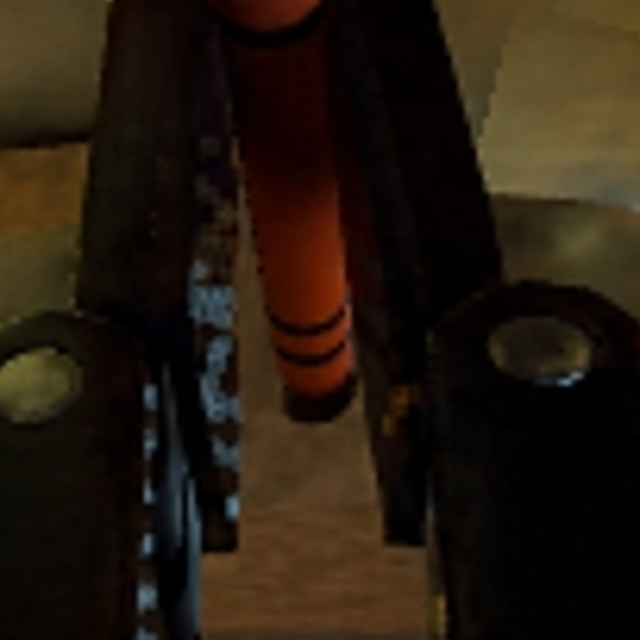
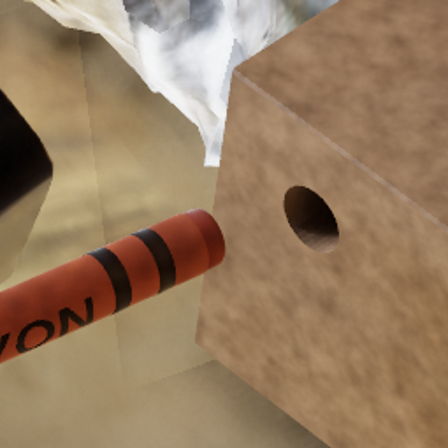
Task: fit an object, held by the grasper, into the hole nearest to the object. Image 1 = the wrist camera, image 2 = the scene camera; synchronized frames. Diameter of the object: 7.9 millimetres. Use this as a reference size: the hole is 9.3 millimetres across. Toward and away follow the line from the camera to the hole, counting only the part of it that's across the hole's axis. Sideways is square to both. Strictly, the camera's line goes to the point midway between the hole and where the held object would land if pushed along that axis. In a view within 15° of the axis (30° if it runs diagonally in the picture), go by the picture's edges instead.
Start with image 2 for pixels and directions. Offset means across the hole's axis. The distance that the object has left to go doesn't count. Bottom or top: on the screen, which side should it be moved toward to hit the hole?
bottom

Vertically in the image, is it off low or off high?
High

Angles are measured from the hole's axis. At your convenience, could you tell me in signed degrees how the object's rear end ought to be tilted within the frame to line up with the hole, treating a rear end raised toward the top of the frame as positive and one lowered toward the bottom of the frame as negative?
-8.6°

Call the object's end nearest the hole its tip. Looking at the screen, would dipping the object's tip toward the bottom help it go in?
No

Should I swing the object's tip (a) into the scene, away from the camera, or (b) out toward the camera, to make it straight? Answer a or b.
a

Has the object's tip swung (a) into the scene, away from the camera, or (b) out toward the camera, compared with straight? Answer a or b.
b
